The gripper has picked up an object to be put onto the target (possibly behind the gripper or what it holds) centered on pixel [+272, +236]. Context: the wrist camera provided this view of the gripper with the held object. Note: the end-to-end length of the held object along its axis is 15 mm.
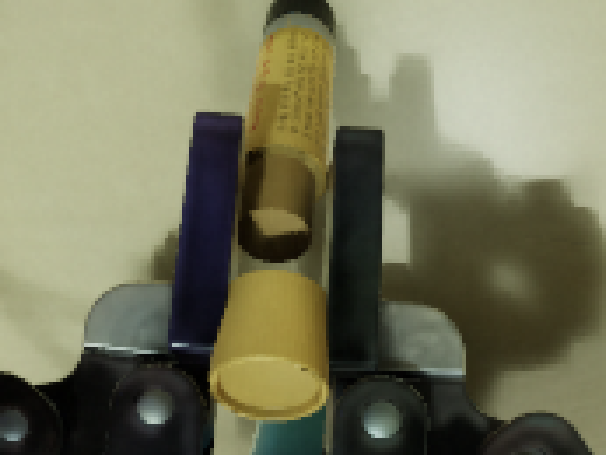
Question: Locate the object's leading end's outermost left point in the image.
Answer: [220, 297]
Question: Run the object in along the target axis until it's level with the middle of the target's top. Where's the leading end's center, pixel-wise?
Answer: [283, 238]
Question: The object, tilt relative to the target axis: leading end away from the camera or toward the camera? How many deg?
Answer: 1.7° toward
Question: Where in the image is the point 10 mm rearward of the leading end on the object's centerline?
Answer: [270, 359]
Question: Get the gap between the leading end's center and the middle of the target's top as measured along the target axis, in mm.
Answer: 13.4
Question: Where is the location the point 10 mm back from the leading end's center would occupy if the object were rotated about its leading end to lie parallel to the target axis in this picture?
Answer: [269, 358]
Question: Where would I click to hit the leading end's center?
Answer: [275, 303]
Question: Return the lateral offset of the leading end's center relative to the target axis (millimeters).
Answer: 1.6
